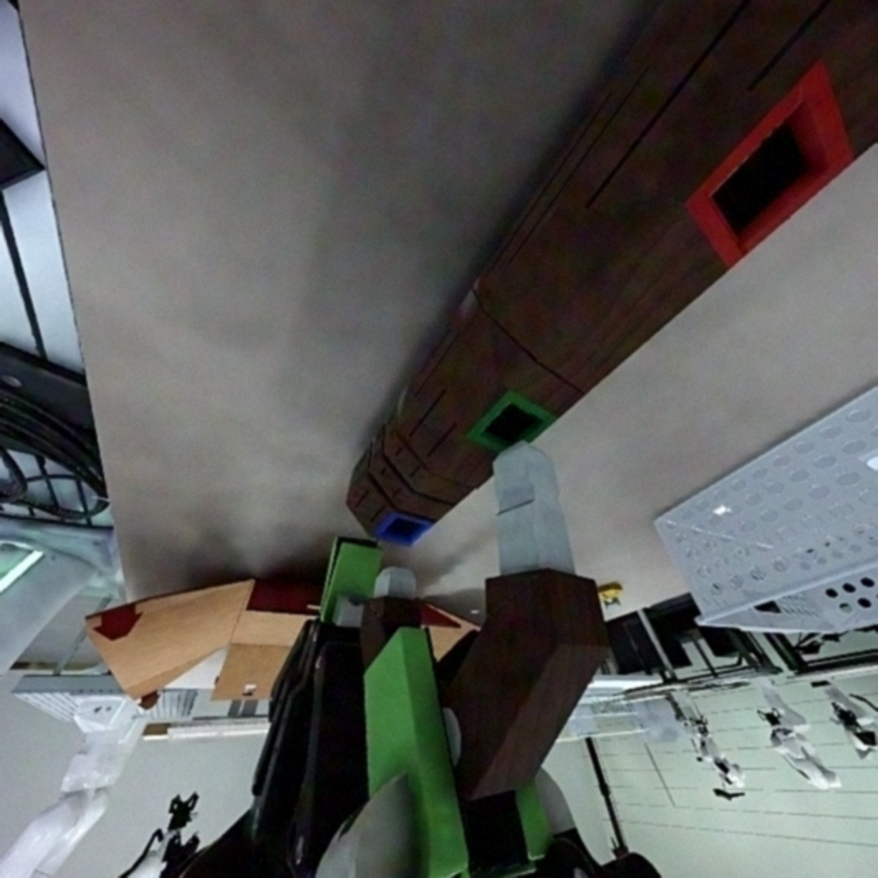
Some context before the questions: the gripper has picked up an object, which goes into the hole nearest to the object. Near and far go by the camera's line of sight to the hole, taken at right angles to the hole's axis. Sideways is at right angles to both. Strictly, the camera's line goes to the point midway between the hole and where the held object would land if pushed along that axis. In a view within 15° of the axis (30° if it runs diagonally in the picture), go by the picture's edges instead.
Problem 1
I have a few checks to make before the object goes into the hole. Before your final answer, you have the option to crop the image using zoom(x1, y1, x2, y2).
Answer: zoom(420, 320, 700, 600)
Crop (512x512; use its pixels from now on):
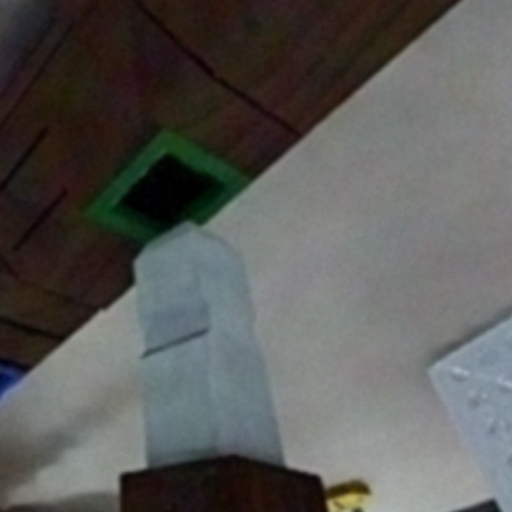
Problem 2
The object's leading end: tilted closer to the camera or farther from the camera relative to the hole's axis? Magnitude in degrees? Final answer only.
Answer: Closer, 8 degrees
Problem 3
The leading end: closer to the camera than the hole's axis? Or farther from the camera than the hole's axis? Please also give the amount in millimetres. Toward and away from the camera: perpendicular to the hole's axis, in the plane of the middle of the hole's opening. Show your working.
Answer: Leading end at (185, 240), hole at (167, 198)
Gap along the axis ≈ 10.4 mm
Pushed straight in, it lands at (168, 197)
Its miss has a component of 0.0 px closer to the camera
Scale that way ≈ 4.1 px/mm
Offset = 0.0 / 4.1 = 0.0 mm
Answer: 0.0 mm
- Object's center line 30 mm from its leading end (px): (211, 440)
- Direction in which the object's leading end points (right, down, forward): [0.05, -0.82, 0.57]
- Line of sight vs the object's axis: 58 degrees
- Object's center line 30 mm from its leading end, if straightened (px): (254, 422)
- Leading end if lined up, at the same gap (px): (184, 241)
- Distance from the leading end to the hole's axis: 0.2 mm
